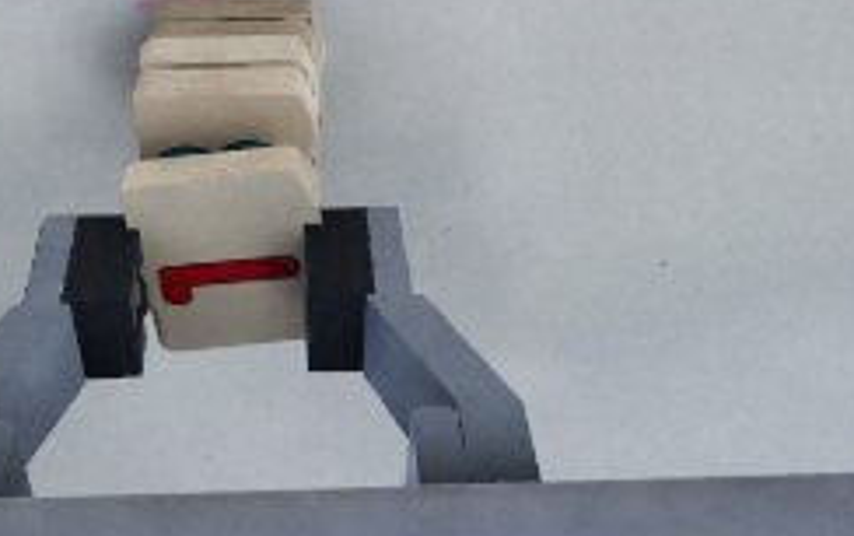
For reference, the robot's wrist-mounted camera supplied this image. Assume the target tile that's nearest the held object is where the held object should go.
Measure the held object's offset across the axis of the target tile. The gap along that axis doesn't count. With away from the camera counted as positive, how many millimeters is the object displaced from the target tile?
3.6 mm

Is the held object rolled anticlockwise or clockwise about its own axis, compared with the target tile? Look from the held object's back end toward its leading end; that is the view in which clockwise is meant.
anticlockwise

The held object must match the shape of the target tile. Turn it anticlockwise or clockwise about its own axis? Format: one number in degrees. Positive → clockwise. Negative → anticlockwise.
6

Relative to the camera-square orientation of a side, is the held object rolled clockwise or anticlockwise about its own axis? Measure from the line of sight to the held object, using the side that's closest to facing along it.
anticlockwise

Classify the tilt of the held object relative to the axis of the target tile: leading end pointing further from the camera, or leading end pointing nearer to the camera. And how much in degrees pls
8° further

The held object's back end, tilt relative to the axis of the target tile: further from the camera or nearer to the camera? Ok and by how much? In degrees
8° nearer

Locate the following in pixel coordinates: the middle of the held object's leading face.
(234, 238)

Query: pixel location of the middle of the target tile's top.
(230, 173)

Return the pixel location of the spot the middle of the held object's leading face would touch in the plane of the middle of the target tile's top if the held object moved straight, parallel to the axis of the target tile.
(236, 187)

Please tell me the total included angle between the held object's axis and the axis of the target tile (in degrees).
8
